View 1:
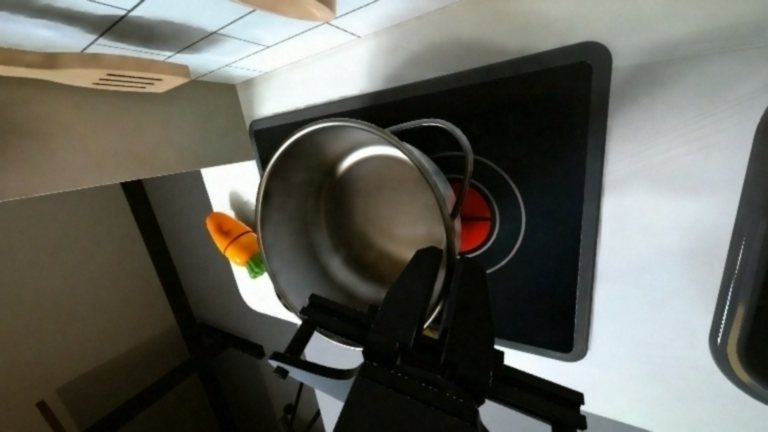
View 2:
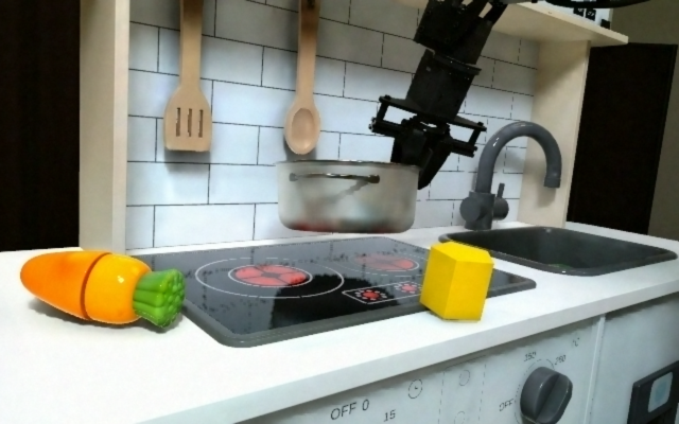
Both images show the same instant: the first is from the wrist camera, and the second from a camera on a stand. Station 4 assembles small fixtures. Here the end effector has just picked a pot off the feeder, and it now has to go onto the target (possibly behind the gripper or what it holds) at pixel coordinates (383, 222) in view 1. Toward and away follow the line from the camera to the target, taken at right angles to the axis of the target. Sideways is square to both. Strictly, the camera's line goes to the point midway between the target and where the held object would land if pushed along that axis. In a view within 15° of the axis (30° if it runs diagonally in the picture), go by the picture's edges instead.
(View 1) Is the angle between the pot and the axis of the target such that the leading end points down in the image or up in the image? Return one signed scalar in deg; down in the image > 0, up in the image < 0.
5
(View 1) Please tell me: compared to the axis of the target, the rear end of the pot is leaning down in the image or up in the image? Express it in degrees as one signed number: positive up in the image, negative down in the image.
5
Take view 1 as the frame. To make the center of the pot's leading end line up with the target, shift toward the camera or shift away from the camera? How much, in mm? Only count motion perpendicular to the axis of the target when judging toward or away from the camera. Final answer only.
Away, 19.8 mm
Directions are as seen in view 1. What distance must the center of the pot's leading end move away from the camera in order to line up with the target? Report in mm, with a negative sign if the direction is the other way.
19.8
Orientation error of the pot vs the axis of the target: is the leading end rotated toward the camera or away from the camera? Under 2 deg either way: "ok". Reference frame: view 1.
Away
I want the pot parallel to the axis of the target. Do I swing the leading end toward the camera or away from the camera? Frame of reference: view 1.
Toward
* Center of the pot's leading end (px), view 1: (382, 221)
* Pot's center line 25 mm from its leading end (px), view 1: (363, 230)
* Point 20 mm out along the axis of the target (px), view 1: (370, 231)
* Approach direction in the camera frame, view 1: [0.48, -0.31, 0.82]
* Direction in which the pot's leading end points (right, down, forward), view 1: [0.45, -0.18, 0.88]
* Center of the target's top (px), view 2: (335, 269)
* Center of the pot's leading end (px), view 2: (345, 230)
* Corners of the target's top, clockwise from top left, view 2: (129, 257), (382, 237), (529, 280), (237, 335)
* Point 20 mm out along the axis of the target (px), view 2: (337, 244)
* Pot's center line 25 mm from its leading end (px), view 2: (346, 199)
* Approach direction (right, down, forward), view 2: [-0.08, 0.99, 0.15]
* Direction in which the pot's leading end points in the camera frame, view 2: [-0.03, 1.00, 0.01]
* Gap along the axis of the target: 28.3 mm
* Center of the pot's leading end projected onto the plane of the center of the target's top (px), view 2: (343, 264)
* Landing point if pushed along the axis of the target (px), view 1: (400, 209)
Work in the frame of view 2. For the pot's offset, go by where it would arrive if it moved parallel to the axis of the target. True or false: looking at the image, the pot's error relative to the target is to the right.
True
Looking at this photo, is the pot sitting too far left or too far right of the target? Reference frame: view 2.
It's sitting too far right.
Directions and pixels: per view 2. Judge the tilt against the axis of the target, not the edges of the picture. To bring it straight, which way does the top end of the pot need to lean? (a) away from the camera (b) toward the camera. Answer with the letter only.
b
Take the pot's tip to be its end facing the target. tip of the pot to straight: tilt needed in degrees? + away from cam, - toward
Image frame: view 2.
+8°
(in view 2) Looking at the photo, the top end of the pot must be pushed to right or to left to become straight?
right
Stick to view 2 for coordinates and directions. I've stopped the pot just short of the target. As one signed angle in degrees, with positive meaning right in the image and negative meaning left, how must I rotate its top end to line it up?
3°
